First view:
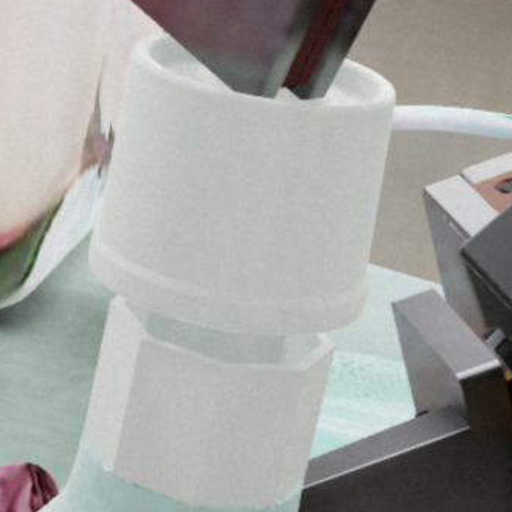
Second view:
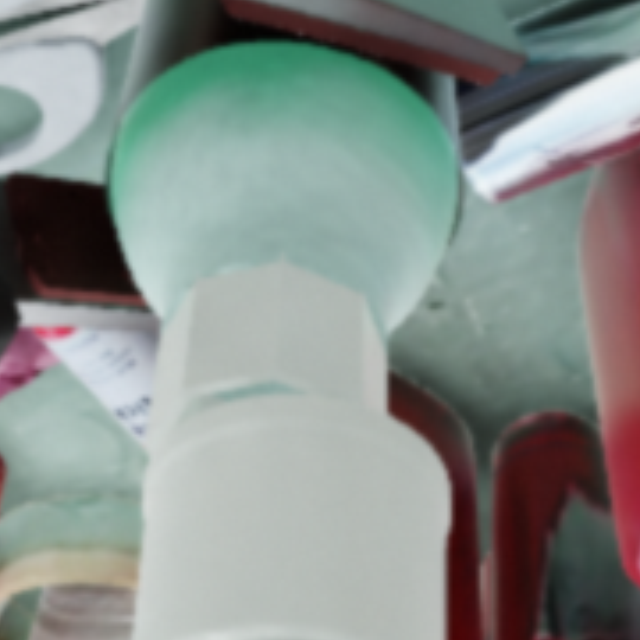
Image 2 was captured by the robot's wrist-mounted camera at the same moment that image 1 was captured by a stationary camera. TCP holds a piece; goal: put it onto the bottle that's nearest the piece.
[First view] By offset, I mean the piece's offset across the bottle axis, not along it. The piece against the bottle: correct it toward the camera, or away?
away
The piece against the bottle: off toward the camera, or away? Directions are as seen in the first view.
toward the camera
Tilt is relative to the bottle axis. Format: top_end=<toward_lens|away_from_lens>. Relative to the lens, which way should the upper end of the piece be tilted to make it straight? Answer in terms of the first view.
top_end=toward_lens
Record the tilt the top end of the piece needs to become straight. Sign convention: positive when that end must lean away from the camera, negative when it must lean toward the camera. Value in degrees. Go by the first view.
-2.5°
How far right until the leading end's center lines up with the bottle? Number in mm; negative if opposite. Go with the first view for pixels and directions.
0.6
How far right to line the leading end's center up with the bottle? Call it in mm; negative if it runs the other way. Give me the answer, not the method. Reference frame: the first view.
0.6
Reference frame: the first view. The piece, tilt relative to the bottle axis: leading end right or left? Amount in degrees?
2.4 degrees right
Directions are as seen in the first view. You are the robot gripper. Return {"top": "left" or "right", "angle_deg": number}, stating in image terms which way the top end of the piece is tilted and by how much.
{"top": "left", "angle_deg": 2.4}
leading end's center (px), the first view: (224, 290)
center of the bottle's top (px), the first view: (223, 322)
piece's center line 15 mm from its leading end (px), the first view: (247, 163)
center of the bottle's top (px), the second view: (266, 457)
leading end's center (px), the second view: (297, 485)
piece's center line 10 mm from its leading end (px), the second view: (293, 566)
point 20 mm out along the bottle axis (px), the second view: (256, 611)
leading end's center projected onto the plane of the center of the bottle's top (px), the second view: (299, 447)
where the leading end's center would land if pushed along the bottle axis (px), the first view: (214, 333)
